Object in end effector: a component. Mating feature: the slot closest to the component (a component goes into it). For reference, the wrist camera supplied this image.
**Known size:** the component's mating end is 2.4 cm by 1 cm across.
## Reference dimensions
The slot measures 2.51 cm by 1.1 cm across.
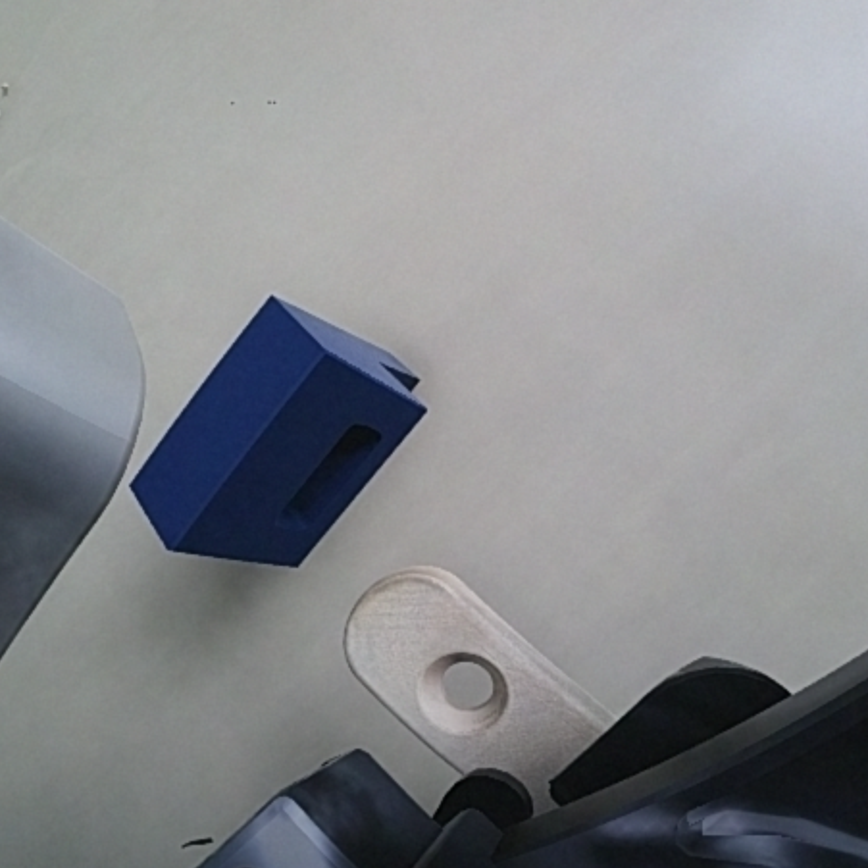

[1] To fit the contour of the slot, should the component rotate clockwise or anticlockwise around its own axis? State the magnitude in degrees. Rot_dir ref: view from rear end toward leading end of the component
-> 1° anticlockwise
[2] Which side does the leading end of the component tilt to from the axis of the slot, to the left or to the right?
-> left
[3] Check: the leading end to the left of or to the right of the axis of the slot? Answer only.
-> left
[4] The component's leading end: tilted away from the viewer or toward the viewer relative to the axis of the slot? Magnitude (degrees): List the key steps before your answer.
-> If it were straight, the component would be seen about 68° from end-on
It's seen about 85° from end-on
Its rear end leans 85 - 68 = 17° away from the viewer, so its leading end points toward the viewer
=> 17° toward
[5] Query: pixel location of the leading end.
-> (367, 589)
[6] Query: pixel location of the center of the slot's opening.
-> (328, 479)
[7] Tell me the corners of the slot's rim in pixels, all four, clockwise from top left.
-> (355, 420), (385, 434), (305, 532), (270, 525)
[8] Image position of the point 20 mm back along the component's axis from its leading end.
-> (453, 671)
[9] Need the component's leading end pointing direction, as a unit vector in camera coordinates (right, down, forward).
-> [-0.72, -0.67, 0.17]
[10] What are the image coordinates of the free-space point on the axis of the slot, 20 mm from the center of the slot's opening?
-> (396, 555)
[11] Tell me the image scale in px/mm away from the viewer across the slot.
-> 2.8
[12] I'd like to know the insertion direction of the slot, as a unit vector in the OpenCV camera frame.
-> [-0.68, -0.57, 0.46]
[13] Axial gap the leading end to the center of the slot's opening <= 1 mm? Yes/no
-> no
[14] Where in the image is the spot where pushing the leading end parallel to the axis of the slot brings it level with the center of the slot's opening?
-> (298, 507)
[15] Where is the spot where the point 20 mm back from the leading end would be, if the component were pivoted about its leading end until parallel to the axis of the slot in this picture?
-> (445, 675)
